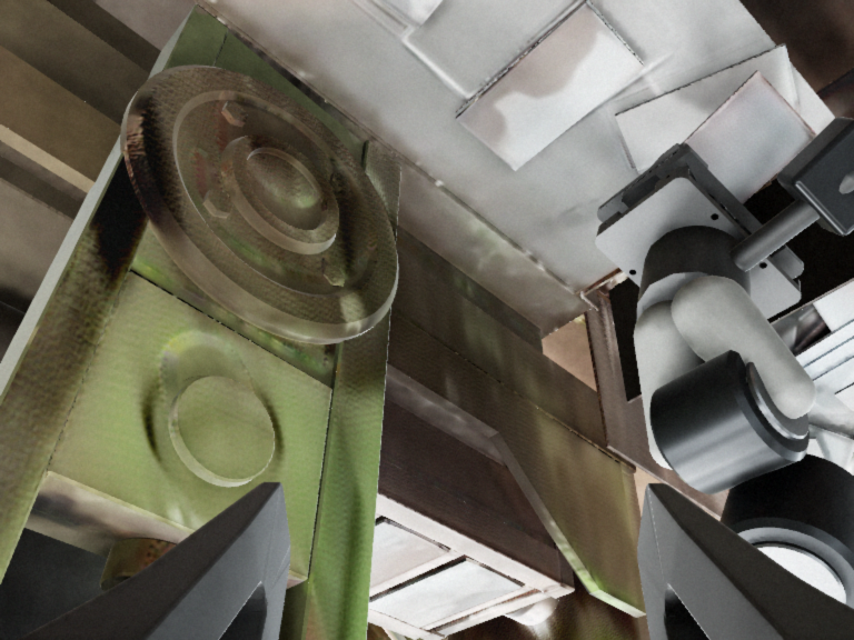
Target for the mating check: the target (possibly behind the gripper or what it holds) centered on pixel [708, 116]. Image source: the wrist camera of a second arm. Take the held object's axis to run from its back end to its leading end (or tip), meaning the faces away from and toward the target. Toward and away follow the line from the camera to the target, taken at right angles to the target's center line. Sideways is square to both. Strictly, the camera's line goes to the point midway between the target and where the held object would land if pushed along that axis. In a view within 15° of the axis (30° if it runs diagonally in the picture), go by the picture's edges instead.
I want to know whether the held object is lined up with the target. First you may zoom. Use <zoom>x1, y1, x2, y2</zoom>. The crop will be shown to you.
<zoom>474, 0, 854, 380</zoom>
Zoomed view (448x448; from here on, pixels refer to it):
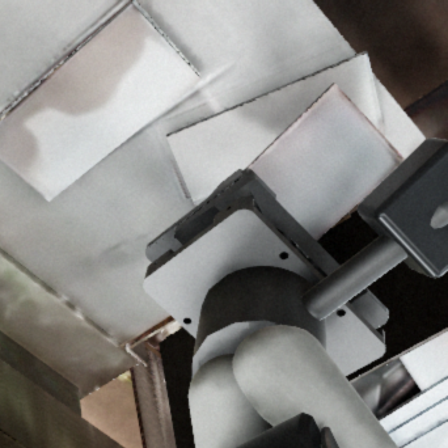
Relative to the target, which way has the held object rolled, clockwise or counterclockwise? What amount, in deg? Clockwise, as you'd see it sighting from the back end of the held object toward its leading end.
21° counterclockwise
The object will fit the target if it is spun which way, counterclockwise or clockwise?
clockwise
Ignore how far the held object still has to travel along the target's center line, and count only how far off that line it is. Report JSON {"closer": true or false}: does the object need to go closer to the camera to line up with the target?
{"closer": true}
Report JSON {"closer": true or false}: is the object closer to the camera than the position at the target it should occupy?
{"closer": false}
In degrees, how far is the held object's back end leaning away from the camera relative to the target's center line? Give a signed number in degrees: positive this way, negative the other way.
-18
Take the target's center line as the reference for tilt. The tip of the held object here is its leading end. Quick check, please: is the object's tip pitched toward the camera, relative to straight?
No
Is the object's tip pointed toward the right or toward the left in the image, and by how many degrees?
Toward the left, 11°
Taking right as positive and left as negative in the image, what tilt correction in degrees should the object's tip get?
11°
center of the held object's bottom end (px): [285, 199]
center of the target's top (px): [276, 137]
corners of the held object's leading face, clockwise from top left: [172, 238], [333, 82], [404, 158], [243, 304]
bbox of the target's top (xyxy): [165, 52, 386, 211]
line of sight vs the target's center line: 36°
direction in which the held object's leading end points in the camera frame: [0.02, -0.44, 0.90]
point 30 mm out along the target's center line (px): [287, 166]
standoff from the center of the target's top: 52.2 mm
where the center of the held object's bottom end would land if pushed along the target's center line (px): [265, 147]
